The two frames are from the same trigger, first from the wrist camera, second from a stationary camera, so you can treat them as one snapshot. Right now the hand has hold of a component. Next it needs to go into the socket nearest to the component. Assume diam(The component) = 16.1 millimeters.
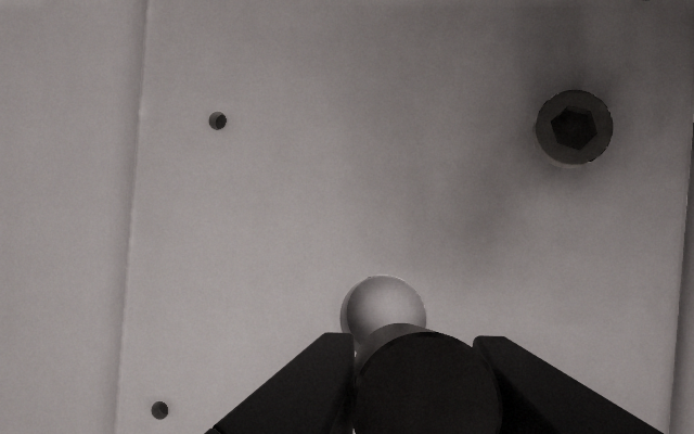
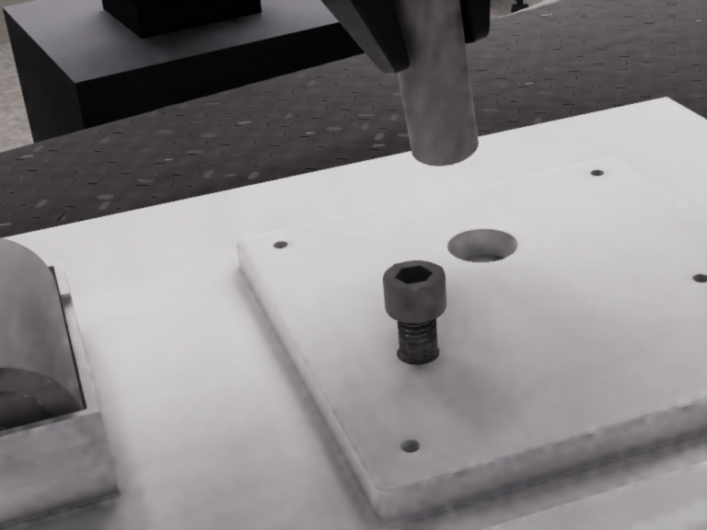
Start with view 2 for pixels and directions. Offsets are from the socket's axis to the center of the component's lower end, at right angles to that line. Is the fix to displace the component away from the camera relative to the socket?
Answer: No
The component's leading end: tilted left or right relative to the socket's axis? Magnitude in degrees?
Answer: 5° right
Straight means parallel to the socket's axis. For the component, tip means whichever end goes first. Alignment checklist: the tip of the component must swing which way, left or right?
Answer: left
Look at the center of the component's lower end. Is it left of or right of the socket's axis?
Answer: left
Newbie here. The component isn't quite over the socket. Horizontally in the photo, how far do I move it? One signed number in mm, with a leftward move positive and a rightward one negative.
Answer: -8.1 mm
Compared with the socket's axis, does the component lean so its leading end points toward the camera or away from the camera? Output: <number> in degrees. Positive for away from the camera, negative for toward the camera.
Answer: 9
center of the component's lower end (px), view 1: (401,371)
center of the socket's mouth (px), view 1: (382,318)
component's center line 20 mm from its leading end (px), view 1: (409,382)
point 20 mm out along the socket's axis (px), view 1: (368,331)
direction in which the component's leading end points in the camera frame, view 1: [0.01, 0.11, 0.99]
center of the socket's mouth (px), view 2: (482,244)
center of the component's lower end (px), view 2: (445,148)
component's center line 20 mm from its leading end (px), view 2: (433,75)
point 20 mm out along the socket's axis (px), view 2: (480,171)
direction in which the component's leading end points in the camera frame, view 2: [0.18, 0.77, 0.61]
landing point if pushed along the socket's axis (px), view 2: (449,241)
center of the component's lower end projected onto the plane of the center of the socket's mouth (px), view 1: (414,348)
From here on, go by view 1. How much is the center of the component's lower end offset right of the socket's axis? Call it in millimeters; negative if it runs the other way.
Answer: 6.2
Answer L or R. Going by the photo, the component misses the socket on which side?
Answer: R
